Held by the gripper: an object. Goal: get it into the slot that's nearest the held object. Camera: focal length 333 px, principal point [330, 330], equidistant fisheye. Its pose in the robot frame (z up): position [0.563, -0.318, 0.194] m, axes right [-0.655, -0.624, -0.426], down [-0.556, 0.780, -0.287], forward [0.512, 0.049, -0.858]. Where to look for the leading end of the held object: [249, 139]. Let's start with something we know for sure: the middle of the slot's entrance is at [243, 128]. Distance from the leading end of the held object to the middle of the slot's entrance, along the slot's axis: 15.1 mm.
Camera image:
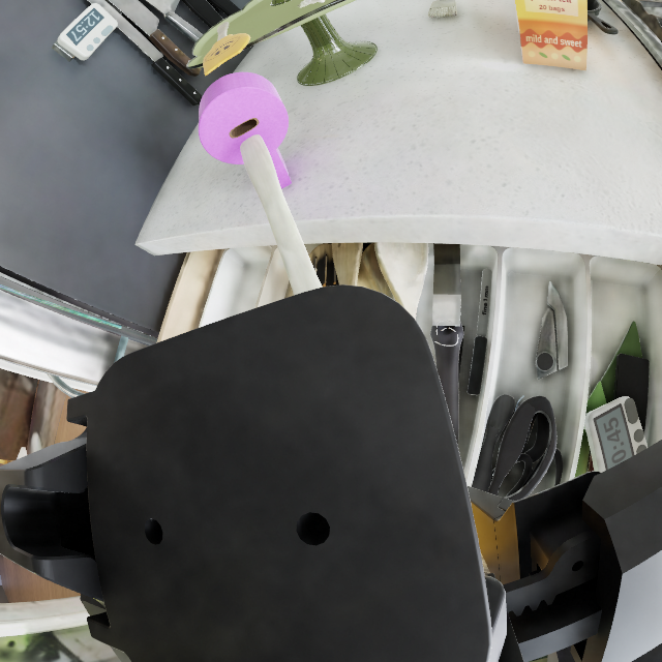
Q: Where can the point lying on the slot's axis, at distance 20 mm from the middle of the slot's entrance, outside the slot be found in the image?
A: [246, 139]
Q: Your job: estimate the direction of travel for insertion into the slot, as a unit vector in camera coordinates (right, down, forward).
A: [-0.28, -0.86, 0.43]
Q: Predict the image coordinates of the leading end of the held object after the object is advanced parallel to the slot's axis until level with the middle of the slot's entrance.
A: [247, 131]
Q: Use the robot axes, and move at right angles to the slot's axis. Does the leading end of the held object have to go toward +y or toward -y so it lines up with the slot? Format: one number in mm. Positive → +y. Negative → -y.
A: 0.5
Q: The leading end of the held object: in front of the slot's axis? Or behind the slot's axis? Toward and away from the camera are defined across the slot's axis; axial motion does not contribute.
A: behind
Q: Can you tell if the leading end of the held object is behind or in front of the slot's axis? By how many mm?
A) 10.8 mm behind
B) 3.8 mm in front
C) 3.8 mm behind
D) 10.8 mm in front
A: C
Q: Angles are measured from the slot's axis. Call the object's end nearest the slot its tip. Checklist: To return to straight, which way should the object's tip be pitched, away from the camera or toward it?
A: The tip should be pitched 5° away from the camera.
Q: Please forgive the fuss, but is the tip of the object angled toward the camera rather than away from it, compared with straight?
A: Yes
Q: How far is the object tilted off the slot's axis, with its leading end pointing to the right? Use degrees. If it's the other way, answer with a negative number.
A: -3
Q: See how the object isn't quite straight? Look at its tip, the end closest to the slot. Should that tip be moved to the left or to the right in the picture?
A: Right
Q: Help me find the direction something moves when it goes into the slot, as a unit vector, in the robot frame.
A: [0.88, -0.47, 0.00]
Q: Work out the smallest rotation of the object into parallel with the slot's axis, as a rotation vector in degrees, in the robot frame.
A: [3, 5, -1]
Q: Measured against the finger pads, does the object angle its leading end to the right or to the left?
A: left
